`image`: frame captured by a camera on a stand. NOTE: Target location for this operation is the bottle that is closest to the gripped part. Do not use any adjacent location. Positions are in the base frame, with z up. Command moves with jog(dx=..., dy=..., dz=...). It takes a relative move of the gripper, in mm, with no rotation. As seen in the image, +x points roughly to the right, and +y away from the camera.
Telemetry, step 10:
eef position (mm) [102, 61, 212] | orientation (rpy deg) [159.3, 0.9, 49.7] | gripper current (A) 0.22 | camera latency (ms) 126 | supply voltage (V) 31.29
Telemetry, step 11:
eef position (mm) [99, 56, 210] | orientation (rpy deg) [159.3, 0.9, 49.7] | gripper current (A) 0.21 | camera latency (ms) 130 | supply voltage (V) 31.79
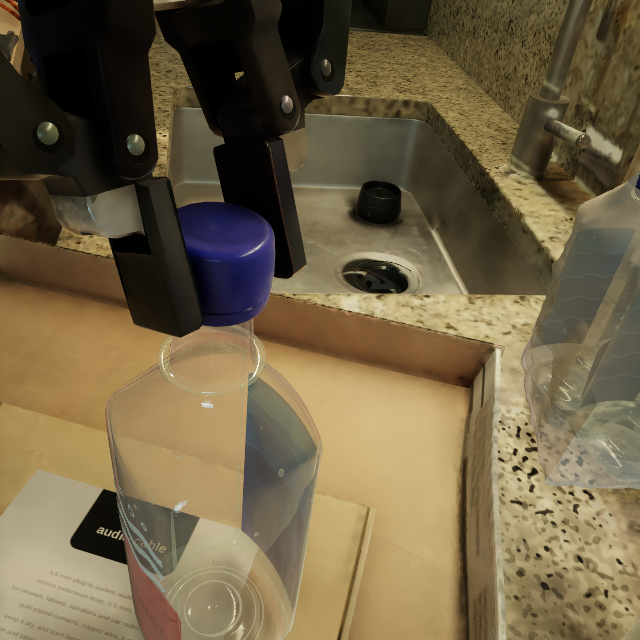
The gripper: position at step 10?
[102, 61, 212]
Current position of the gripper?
[99, 56, 210]
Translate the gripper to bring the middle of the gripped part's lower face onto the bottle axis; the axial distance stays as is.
jog(dx=-1, dy=0, dz=0)
